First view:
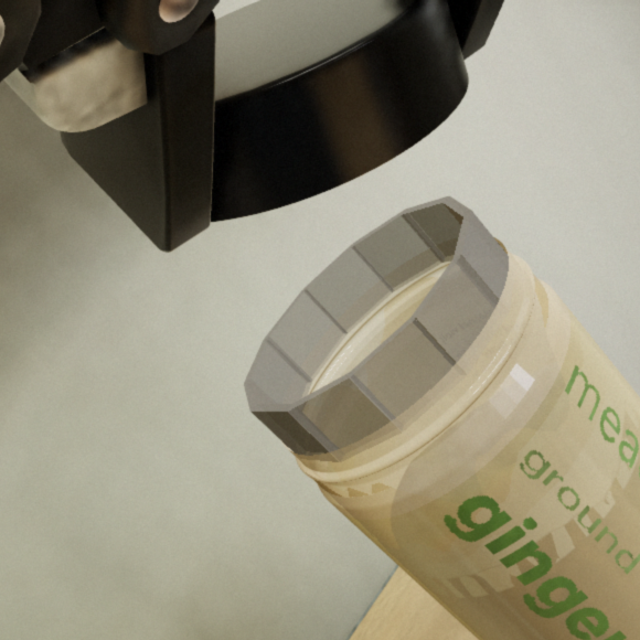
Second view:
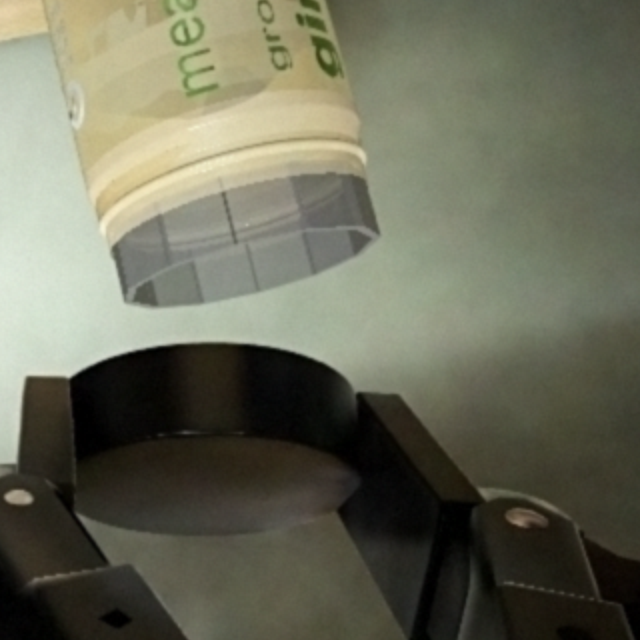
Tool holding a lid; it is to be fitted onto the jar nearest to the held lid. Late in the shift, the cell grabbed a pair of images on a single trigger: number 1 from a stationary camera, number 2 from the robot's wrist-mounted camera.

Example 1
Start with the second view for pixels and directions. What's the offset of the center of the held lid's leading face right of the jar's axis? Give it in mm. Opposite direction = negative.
-13.0
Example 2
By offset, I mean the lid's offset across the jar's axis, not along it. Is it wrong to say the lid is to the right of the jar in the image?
Yes
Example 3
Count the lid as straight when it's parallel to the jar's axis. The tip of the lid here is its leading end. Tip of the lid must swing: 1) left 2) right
1
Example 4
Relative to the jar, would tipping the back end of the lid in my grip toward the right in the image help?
Yes
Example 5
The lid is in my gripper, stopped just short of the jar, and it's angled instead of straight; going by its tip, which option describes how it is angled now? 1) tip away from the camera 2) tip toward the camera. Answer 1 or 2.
1
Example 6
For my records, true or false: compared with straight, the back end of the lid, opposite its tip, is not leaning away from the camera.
True
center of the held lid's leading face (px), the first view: (301, 134)
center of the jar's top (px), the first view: (351, 302)
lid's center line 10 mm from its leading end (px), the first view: (275, 65)
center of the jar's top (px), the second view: (249, 270)
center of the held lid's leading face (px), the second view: (200, 409)
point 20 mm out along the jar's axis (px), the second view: (278, 387)
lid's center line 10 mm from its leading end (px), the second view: (203, 467)
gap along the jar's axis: 20.8 mm
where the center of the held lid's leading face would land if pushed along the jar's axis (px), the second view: (171, 288)
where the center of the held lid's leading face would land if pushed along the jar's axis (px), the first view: (393, 240)
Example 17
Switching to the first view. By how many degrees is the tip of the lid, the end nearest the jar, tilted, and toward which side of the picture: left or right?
19° to the left
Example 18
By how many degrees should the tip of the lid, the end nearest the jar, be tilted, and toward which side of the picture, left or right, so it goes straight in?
19° to the right
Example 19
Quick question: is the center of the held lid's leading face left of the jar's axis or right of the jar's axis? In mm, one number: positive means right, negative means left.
10.7
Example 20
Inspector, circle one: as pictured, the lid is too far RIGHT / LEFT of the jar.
Right
